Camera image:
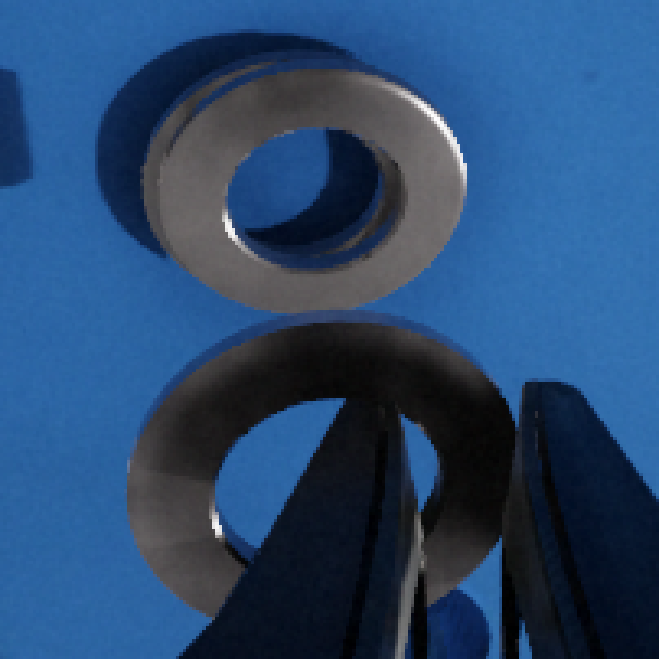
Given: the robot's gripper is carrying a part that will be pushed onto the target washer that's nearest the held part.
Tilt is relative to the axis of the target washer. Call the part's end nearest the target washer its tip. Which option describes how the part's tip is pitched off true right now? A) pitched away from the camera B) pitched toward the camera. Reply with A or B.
A
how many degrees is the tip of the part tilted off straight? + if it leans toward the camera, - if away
-10°
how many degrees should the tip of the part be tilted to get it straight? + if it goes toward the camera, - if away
+10°
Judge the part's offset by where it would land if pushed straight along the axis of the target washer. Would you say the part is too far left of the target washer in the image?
Yes
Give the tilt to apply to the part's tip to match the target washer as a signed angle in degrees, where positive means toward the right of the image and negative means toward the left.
+2°
